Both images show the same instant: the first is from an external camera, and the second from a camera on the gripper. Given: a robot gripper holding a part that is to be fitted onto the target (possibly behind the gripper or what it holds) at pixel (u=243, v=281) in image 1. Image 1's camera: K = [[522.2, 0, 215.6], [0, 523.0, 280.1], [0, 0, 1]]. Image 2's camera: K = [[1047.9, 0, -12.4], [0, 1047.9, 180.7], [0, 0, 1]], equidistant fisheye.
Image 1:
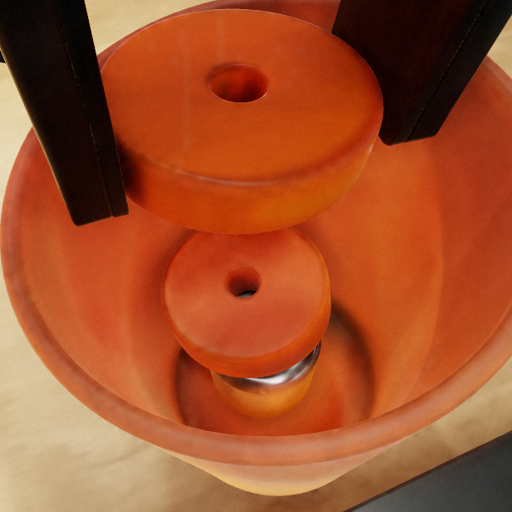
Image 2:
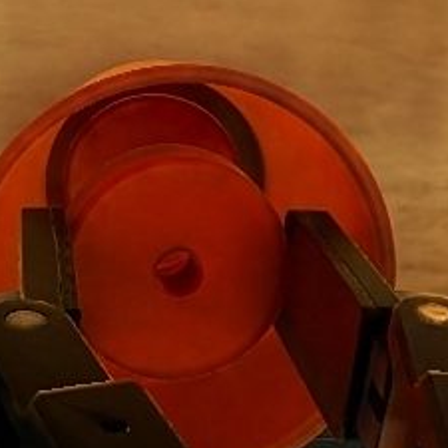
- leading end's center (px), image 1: x=233, y=139
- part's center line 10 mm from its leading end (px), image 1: x=234, y=78
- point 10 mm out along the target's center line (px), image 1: x=240, y=258
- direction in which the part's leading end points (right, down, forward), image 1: [0.01, 0.57, 0.82]
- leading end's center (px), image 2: x=167, y=254
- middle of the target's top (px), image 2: x=153, y=183
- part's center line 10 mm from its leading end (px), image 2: x=178, y=270
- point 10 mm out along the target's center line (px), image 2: x=155, y=196
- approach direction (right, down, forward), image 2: [0.11, -0.25, 0.96]
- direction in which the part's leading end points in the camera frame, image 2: [-0.01, -0.18, 0.98]
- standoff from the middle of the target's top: 44.2 mm
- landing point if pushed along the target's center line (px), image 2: x=156, y=185
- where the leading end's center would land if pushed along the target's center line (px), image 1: x=247, y=282

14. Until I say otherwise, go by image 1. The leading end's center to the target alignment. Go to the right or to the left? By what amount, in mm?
0.8 mm left

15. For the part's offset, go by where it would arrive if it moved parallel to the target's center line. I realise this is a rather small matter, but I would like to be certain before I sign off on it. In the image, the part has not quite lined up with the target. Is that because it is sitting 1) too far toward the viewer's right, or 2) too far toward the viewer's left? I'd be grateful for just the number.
1

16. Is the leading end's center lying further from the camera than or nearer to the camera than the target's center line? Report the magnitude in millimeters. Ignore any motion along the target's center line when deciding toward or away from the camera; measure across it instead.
0.3 mm nearer

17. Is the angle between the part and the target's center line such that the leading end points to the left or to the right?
left

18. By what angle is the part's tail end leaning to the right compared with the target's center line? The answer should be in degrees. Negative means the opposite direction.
6

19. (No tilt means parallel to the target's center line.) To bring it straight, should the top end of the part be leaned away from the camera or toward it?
Lean it 6 degrees toward the camera.

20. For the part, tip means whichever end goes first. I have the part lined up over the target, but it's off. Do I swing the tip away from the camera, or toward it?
Away from the camera.

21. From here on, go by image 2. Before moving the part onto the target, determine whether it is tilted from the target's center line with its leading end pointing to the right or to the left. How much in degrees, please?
8° left

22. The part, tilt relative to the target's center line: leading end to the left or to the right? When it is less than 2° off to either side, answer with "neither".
left
